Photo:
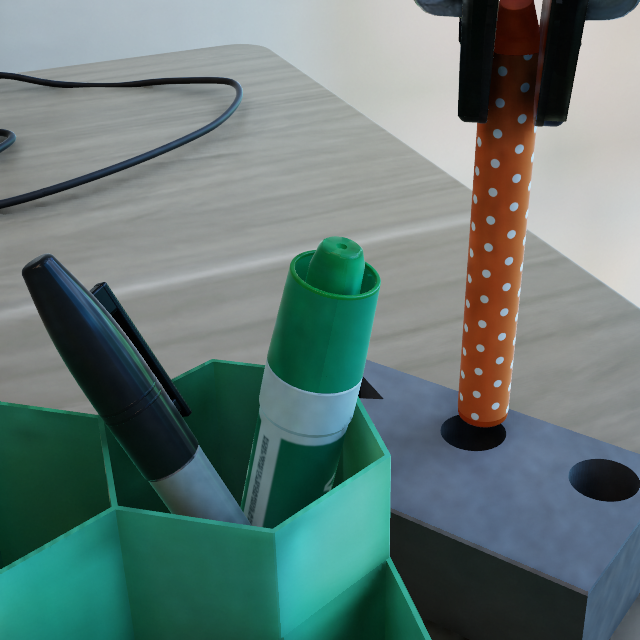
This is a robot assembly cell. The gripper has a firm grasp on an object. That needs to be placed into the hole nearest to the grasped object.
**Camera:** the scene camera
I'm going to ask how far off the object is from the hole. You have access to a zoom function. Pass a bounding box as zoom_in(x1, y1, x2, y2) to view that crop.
zoom_in(330, 250, 620, 540)
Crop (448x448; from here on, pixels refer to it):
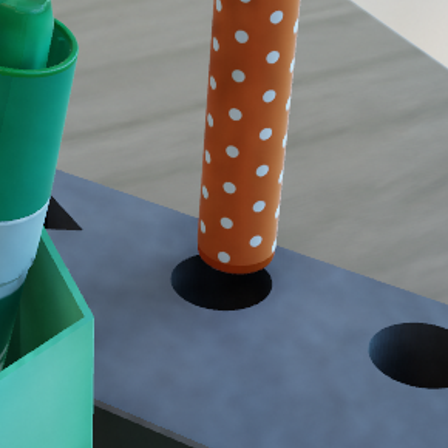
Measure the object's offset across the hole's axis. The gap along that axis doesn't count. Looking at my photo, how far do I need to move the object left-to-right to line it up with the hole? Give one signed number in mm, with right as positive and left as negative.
-2 mm
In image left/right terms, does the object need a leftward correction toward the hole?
Yes
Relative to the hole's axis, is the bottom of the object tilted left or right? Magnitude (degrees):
1° left
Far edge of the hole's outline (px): (223, 252)
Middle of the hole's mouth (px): (221, 280)
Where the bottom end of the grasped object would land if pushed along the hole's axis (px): (234, 266)
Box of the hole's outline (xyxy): [170, 252, 272, 310]
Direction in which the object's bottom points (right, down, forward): [0.01, 0.84, 0.54]
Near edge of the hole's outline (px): (219, 310)
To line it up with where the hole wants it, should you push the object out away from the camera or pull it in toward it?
Pull in
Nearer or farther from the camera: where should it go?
nearer
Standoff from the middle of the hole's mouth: 3 mm
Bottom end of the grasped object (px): (235, 252)
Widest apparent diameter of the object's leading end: 77 px
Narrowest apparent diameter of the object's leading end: 46 px
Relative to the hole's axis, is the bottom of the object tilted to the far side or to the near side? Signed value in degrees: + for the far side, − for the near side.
4
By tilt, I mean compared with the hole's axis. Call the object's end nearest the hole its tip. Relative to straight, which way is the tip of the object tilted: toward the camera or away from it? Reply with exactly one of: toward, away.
away
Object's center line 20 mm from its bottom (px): (243, 162)
